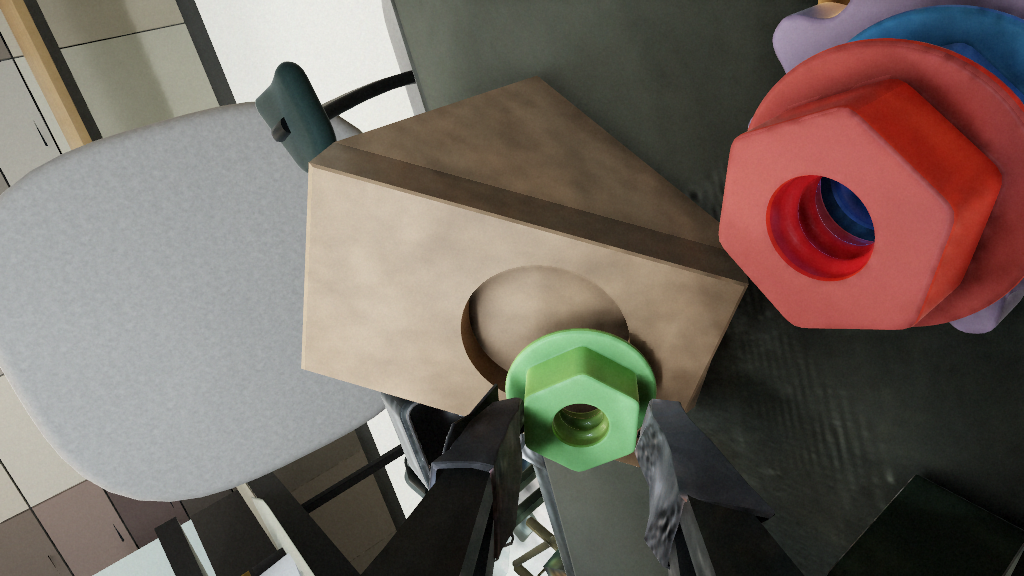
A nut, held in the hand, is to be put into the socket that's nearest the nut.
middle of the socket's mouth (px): [543, 339]
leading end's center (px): [580, 388]
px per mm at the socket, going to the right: 4.3
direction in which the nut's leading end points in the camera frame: [0.08, -0.49, 0.87]
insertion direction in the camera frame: [0.19, -0.52, 0.84]
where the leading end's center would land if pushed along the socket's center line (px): [582, 374]
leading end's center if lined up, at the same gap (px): [540, 352]
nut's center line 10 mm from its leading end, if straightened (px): [575, 417]
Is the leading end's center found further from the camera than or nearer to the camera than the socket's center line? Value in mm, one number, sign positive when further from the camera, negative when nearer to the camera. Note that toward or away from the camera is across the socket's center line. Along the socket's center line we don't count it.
7.9
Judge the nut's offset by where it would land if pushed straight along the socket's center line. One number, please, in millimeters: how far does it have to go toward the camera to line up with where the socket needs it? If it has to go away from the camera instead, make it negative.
+7.9 mm
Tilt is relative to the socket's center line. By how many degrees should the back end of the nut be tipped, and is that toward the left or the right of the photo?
6°, toward the left.
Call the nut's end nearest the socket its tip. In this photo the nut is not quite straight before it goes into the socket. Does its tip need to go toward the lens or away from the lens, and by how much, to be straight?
Toward the lens, 3°
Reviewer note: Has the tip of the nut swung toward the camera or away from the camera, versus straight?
The tip has swung 3° away from the camera.
